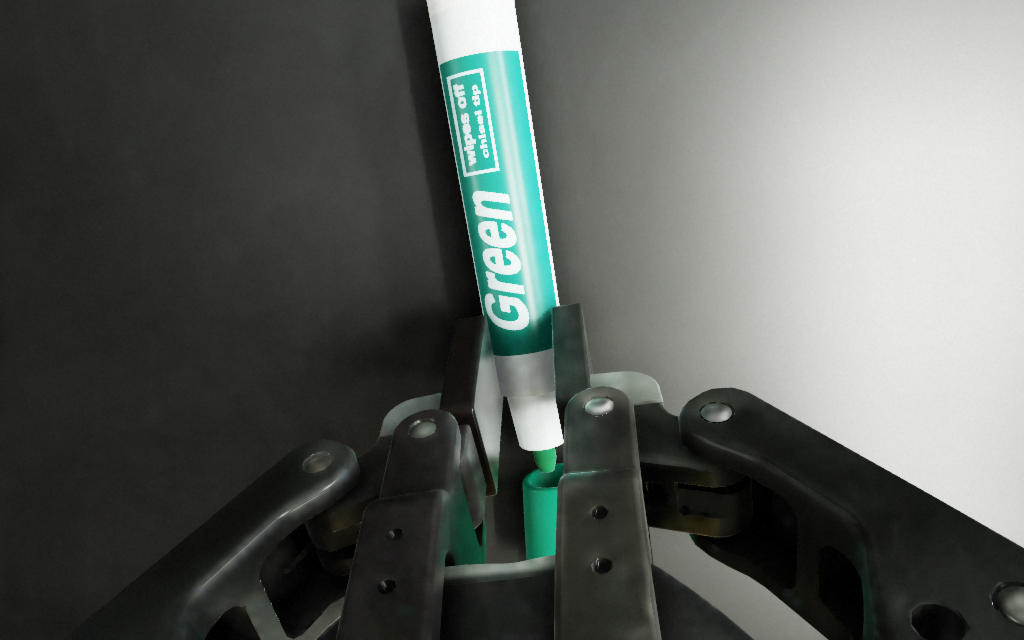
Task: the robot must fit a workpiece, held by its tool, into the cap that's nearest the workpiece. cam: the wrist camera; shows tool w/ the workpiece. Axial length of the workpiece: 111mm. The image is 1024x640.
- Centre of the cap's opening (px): [555, 476]
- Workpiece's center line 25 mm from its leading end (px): [530, 369]
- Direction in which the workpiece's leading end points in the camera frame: [0.16, 0.97, 0.16]
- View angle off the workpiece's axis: 69°
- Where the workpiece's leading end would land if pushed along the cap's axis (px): [549, 480]

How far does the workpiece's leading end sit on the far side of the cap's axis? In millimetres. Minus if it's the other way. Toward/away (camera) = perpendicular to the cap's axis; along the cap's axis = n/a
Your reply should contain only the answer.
-1.7

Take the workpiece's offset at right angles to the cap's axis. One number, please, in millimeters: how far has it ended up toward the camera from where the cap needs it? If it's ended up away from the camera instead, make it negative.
+1.7 mm

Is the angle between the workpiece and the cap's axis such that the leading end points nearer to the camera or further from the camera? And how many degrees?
1° nearer

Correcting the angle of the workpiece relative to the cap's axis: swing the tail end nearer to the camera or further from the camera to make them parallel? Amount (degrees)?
1° nearer
